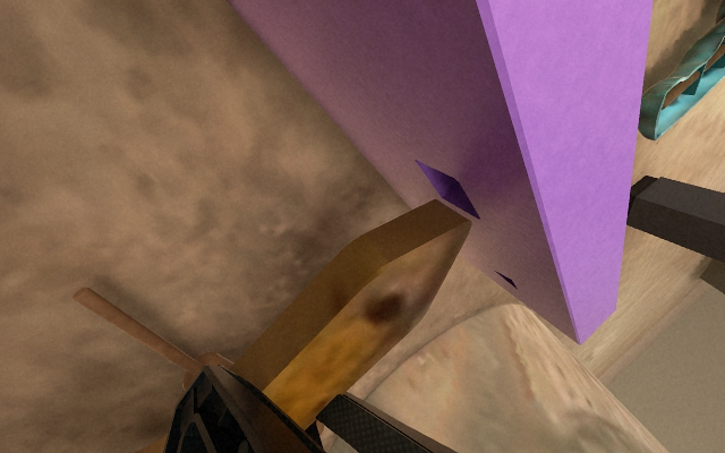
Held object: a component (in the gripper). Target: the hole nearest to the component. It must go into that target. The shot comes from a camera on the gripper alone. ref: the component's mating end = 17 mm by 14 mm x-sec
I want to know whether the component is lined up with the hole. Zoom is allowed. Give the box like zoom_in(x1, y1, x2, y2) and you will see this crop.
zoom_in(270, 90, 590, 410)
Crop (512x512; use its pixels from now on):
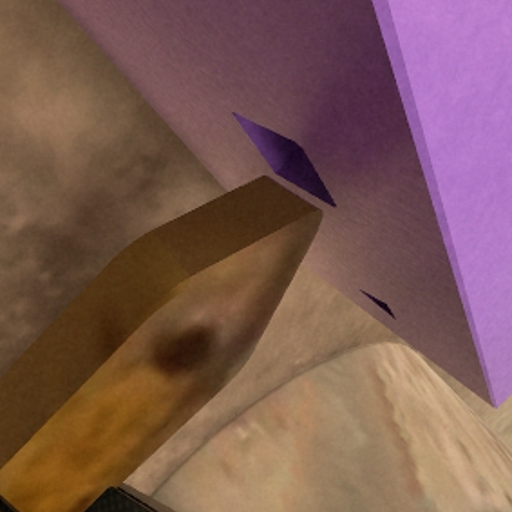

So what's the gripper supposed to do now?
Move the component 5 mm left and 2 mm towards the camera. Then push it straight in.
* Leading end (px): (296, 193)
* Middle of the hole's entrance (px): (285, 161)
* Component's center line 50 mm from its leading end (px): (93, 401)
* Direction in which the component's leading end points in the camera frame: [0.68, -0.73, -0.08]
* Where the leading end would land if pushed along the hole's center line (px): (306, 181)
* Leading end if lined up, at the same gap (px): (274, 173)
